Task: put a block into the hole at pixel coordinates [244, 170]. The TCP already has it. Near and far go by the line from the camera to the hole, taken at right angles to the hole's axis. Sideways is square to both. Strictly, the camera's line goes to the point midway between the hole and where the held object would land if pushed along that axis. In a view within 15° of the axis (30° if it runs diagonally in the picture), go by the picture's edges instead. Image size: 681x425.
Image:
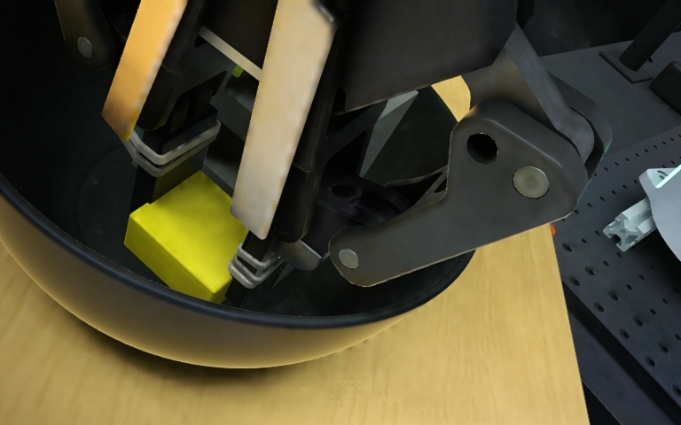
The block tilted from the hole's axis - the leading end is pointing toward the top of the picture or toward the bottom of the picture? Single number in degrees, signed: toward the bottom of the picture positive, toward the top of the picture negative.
-3
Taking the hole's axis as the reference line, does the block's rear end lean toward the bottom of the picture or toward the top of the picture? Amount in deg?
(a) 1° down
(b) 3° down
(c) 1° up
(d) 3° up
b
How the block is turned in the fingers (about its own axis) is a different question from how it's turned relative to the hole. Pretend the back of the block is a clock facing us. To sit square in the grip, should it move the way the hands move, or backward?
It should move backward, 2°.
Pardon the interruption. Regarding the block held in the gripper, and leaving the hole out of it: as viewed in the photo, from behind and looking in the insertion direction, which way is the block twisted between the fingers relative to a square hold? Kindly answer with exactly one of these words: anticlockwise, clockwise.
clockwise
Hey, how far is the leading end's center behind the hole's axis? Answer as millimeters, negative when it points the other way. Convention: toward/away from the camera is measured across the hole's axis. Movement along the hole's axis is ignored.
-8.0
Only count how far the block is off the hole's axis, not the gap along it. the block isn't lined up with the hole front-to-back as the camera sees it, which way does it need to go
back, away from the camera
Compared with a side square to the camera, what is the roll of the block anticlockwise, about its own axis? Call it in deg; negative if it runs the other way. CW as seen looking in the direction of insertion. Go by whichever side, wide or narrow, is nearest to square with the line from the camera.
18
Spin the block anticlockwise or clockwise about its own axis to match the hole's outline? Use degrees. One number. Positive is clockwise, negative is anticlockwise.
0
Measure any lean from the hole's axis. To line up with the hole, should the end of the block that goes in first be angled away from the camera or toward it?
away
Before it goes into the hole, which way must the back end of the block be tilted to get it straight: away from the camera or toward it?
The back end must be tilted 6° toward the camera.
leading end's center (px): (232, 217)
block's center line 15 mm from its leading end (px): (197, 242)
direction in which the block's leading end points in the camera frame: [0.55, -0.49, 0.67]
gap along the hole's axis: 22.6 mm
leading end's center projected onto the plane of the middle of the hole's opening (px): (275, 187)
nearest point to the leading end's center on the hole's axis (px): (199, 198)
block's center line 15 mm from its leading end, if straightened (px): (198, 239)
